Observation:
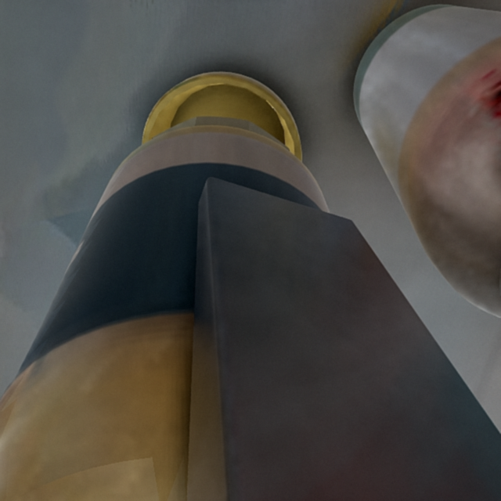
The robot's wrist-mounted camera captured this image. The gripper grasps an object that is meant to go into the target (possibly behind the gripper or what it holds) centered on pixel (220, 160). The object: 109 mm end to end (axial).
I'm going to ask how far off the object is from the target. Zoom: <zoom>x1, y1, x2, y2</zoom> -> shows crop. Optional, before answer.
<zoom>60, 10, 360, 310</zoom>
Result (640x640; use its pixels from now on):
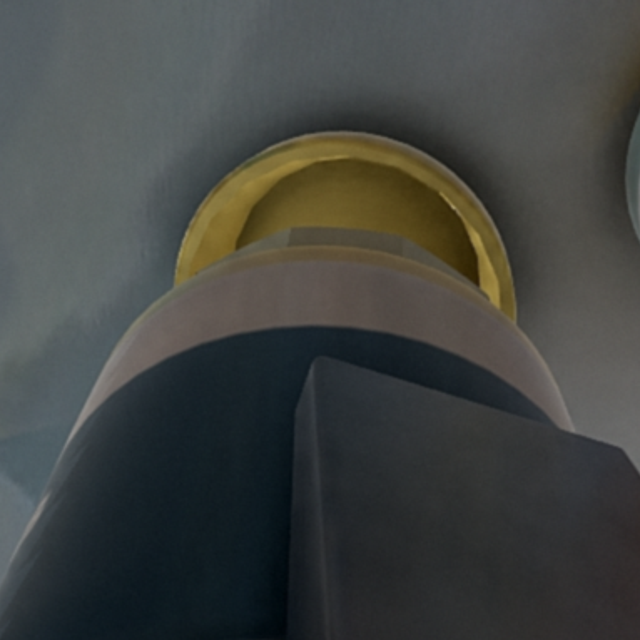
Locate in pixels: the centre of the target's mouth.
(342, 320)
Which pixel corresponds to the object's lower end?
(335, 407)
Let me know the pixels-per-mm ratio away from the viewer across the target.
5.3
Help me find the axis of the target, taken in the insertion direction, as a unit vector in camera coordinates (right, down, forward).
[0.07, -0.49, 0.87]
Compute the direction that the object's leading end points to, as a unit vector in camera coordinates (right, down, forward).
[-0.04, -0.54, 0.84]
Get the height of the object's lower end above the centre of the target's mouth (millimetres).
37.7 mm
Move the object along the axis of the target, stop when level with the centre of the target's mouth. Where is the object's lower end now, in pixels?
(362, 322)
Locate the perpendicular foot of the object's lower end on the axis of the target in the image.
(311, 405)
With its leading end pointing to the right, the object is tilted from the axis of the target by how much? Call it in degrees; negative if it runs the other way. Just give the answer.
-7
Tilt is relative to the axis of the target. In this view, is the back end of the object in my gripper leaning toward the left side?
No
